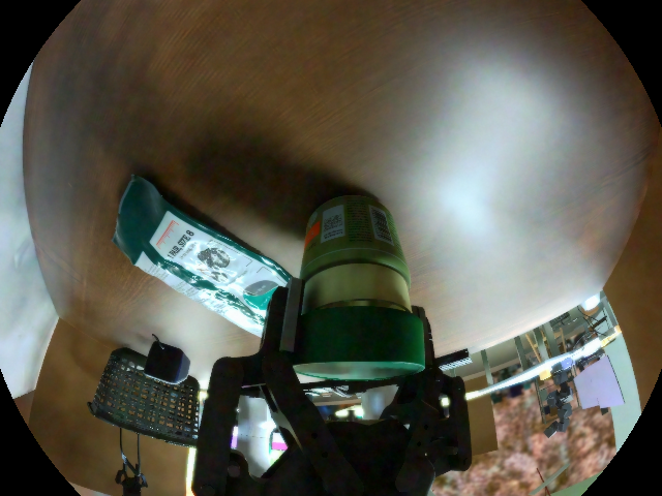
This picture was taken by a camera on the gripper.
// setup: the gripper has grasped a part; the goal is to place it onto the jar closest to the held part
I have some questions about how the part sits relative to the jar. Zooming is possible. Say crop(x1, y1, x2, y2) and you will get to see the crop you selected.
crop(280, 220, 470, 410)
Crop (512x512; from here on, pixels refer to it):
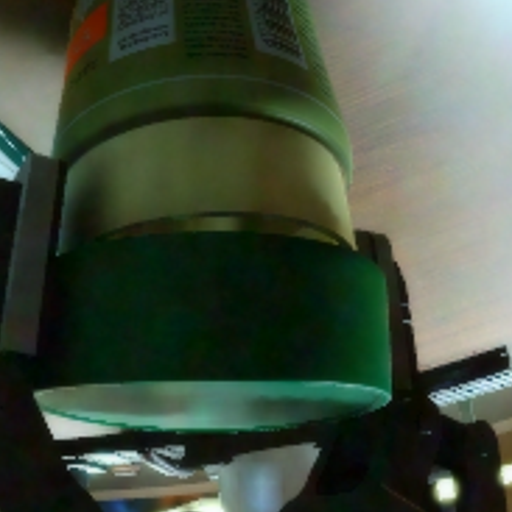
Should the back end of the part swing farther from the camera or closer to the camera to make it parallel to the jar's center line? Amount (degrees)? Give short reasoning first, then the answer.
Leading end at (208, 300)
20 mm back along its center line: (207, 400)
If it were straight, that would be at (212, 398)
The difference has a component of 2.3 px farther from the camera
At about 1.3 px/mm, that's 2.3 / 1.3 = 1.8 mm
Its back end leans asin(1.8 / 20) = 5° that way, so its leading end points closer to the camera
Answer: 5° closer
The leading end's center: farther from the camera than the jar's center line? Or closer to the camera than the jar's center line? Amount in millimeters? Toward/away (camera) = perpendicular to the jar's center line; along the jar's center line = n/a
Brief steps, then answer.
Leading end at (208, 300), jar at (207, 288)
Gap along the axis ≈ 4.5 mm
Pushed straight on, it lands at (207, 279)
Its miss has a component of 8.3 px closer to the camera
Scale that way ≈ 2.02 px/mm
Offset = 8.3 / 2.02 = 4.1 mm
Answer: 4.1 mm closer
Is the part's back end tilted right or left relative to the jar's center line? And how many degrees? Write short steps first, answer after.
Leading end at (208, 300)
20 mm back along its center line: (207, 400)
If it were straight, that would be at (212, 398)
The difference has a component of 5.8 px left
At about 5.51 px/mm, that's 5.8 / 5.51 = 1.1 mm
Its back end leans asin(1.1 / 20) = 3° that way, so its leading end points right
Answer: 3° left
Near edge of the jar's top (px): (203, 211)
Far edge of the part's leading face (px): (210, 342)
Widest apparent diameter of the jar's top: 303 px
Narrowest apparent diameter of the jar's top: 125 px
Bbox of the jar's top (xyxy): [55, 211, 358, 338]
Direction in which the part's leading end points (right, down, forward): [0.05, -0.79, 0.61]
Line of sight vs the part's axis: 72°
